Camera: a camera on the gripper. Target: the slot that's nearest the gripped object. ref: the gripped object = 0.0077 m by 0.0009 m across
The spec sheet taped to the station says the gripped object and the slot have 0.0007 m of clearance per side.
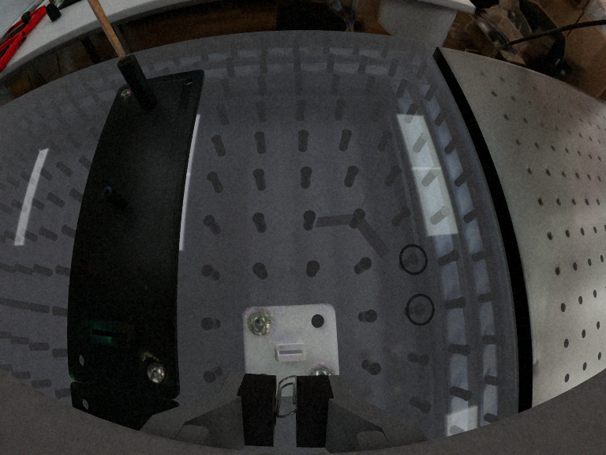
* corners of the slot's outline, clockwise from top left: (278, 350), (302, 349), (302, 355), (278, 356)
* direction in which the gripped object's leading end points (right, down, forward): [-0.03, 0.20, 0.98]
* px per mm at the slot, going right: 2.5
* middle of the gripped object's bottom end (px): (288, 377)

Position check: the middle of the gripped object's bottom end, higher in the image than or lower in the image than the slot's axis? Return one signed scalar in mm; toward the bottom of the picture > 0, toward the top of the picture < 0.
9.1

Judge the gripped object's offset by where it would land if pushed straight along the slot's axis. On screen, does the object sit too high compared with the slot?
No
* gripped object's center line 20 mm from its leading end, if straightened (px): (286, 389)
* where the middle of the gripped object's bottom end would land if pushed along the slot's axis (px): (288, 374)

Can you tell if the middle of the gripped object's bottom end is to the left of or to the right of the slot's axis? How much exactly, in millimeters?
0.7 mm left

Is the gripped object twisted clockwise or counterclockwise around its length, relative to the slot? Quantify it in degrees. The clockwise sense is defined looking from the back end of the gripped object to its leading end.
21° counterclockwise

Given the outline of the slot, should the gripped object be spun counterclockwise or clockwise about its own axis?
clockwise

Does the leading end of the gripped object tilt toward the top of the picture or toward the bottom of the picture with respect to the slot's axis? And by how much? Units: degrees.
7° up

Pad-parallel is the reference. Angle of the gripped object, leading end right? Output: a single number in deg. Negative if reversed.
0

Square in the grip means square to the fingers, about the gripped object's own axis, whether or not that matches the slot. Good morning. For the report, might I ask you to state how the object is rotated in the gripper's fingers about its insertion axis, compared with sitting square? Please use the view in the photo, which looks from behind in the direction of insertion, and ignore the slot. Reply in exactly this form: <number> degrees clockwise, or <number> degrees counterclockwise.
25 degrees counterclockwise

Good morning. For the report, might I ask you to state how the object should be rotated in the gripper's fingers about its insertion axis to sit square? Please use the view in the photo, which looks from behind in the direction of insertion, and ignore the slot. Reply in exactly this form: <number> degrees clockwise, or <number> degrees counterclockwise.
25 degrees clockwise
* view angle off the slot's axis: 7°
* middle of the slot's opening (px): (290, 353)
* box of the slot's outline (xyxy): [278, 349, 302, 356]

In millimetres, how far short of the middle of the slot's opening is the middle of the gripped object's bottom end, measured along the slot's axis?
Can't tell exactly when looking along the axis: about 0 to 8 mm. A side view would help.
